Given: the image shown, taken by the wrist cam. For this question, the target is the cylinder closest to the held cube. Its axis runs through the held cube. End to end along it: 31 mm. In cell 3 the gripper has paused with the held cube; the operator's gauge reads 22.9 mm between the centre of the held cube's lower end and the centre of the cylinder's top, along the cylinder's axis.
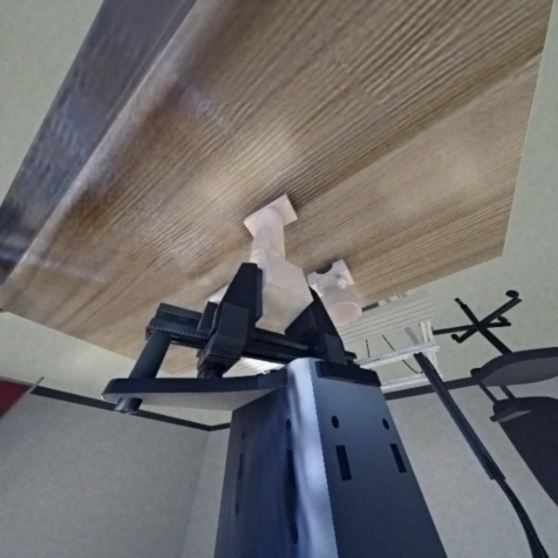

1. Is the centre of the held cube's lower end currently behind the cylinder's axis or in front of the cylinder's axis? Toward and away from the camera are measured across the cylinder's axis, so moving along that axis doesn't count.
in front
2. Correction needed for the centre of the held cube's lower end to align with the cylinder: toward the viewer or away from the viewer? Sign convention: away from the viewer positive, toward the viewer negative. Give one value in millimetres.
+5.7
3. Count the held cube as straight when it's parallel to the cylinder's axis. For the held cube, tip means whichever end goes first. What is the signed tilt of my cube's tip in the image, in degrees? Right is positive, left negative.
-5°
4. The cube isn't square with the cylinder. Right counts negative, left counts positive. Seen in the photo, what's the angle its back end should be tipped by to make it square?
5°
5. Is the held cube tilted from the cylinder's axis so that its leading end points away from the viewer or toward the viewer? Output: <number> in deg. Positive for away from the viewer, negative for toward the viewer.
+2
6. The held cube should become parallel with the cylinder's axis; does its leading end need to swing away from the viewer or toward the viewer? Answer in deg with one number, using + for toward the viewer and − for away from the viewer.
+2
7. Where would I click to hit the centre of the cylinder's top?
[267, 263]
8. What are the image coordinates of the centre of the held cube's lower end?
[272, 275]
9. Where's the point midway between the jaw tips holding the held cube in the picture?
[274, 283]
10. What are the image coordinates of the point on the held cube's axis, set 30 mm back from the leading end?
[277, 308]
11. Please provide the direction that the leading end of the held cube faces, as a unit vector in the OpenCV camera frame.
[-0.11, -0.62, 0.78]
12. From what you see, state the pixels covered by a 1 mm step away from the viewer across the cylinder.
1.0
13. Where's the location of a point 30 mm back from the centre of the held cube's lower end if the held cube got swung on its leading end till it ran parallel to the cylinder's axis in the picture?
[271, 309]
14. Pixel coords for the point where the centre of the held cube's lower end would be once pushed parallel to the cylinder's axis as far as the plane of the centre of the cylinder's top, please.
[273, 257]
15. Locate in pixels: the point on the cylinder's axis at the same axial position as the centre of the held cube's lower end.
[265, 281]
